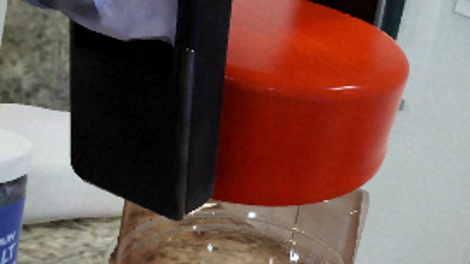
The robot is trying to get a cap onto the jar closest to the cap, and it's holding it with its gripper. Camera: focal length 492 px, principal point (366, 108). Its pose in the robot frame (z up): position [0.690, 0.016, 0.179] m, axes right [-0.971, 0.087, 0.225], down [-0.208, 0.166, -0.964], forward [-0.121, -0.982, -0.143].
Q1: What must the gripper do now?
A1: Tilt the cap's back end 15° away from the camera, pivoting on its leading end. Shift the cap 2.4 mm right and 2.2 mm away from the camera. Then slide it straight on.
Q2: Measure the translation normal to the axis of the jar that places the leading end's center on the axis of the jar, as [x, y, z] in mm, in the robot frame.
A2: [-2.3, -2.4, 0.0]
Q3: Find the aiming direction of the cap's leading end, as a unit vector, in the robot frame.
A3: [0.00, -0.26, -0.97]
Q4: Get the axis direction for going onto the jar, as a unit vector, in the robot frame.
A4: [0.00, 0.00, -1.00]
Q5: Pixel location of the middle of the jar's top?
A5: (257, 172)
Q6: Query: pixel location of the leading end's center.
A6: (255, 124)
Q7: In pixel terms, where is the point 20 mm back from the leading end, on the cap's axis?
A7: (271, 33)
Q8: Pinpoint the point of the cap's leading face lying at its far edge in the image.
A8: (266, 75)
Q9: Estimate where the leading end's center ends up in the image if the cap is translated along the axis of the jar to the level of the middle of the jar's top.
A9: (245, 173)
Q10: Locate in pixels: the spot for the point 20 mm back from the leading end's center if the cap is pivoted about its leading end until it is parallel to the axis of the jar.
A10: (274, 29)
